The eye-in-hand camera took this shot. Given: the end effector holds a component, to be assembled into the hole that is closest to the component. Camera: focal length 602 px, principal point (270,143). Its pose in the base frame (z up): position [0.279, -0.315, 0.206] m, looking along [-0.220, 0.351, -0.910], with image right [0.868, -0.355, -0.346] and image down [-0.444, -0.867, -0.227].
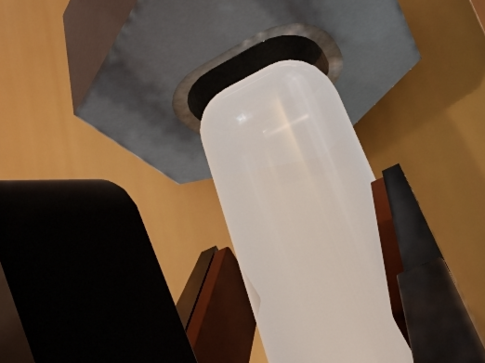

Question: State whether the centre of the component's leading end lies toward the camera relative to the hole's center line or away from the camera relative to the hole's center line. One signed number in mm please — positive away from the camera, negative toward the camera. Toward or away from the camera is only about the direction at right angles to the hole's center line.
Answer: -2.0
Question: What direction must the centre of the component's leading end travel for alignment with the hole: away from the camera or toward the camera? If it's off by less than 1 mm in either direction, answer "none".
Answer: Away
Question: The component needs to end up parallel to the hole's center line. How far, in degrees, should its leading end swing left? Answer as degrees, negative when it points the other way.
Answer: -1.0
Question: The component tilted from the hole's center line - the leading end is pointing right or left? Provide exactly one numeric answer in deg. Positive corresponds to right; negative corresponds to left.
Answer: -1.0
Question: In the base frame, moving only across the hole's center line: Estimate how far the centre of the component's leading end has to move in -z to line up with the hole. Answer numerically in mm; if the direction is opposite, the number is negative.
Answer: 1.9
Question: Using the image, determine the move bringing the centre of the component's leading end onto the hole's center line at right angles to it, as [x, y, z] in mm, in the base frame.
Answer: [-0.3, -0.5, -1.9]
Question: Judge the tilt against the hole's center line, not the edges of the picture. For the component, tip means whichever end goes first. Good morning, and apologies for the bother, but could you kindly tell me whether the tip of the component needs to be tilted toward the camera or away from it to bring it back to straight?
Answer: Away
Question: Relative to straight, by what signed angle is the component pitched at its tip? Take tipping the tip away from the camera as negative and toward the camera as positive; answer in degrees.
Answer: +7.8°
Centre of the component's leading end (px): (257,84)
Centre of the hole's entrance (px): (259,86)
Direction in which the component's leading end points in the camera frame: [-0.31, -0.85, 0.43]
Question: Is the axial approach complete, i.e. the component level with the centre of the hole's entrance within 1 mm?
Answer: Yes
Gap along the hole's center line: 0.7 mm
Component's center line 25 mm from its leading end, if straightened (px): (286,166)
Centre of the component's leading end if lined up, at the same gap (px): (259,88)
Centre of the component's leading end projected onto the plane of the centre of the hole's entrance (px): (256,81)
